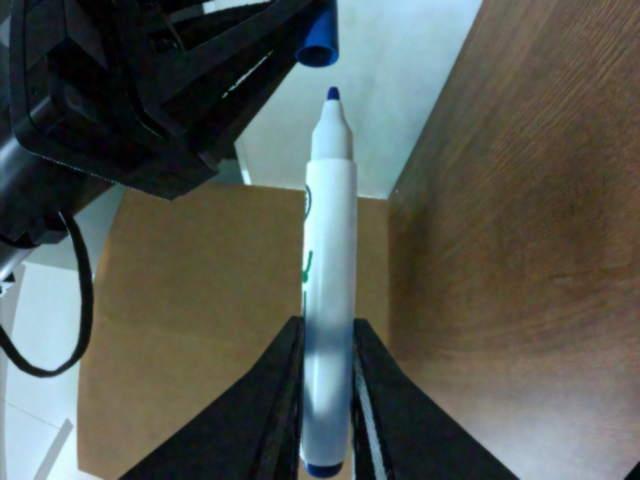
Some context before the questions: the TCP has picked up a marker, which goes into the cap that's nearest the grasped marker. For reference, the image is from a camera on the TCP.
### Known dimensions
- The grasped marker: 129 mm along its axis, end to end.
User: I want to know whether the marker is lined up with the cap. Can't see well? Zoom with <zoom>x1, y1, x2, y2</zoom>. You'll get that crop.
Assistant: <zoom>260, 20, 410, 170</zoom>
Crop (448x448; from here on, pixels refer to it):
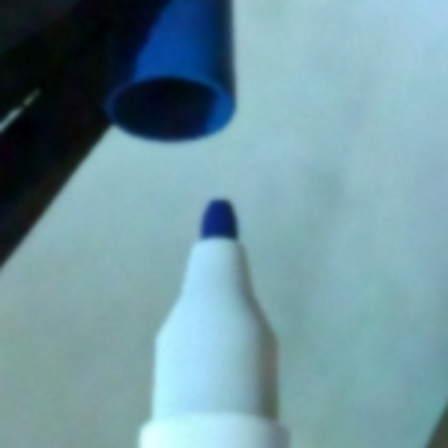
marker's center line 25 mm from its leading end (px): (215, 409)

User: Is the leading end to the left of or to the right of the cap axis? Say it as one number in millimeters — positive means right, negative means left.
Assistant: 6

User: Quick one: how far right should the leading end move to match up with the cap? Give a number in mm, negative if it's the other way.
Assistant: -6
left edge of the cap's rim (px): (112, 109)

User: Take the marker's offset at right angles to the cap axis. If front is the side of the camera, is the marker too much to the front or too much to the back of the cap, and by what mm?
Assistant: Too much to the front, 2 mm.

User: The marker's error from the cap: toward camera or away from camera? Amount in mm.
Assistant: Toward camera, 2 mm.
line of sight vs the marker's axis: 60°
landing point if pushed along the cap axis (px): (219, 102)
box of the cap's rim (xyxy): [112, 77, 227, 139]
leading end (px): (219, 199)
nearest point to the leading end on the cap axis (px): (167, 205)
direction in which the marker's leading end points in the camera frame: [0.03, -1.00, 0.05]

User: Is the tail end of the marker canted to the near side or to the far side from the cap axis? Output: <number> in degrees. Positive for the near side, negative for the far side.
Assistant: 1
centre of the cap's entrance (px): (170, 109)
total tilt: 1°
